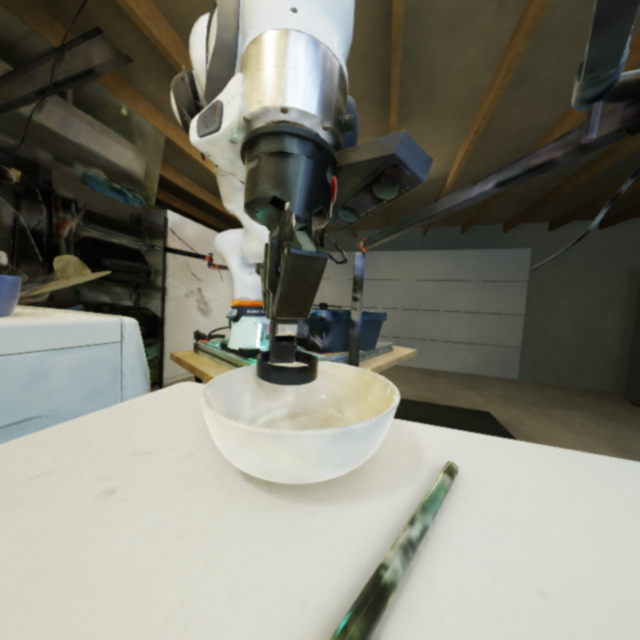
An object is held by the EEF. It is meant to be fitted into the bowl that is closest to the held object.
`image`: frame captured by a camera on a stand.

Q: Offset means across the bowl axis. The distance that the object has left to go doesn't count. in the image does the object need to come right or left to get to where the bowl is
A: right

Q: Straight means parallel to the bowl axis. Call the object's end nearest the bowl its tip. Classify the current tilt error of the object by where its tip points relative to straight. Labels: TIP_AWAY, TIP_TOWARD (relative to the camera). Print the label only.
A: TIP_AWAY

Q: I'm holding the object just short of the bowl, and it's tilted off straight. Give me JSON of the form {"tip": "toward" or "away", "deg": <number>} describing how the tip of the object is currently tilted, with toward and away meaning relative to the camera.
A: {"tip": "away", "deg": 3}

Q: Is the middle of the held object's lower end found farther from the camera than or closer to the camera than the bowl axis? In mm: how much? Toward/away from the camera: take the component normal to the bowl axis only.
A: Farther, 15.4 mm

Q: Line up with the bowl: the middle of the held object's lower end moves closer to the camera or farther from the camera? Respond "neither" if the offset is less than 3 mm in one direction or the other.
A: Closer

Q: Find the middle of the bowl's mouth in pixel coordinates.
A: (302, 382)

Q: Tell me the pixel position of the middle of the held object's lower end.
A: (287, 373)

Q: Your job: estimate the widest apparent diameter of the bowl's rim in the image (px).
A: 189 px

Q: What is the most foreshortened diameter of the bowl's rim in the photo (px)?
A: 71 px

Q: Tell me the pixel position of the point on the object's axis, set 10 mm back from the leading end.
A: (288, 362)

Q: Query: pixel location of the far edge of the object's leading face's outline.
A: (288, 364)

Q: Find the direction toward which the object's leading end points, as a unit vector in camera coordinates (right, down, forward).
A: [-0.10, 0.99, 0.10]

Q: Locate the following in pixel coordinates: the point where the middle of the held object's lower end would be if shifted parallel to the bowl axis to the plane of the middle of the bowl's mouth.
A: (287, 376)

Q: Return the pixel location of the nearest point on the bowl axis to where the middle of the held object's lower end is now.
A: (302, 380)
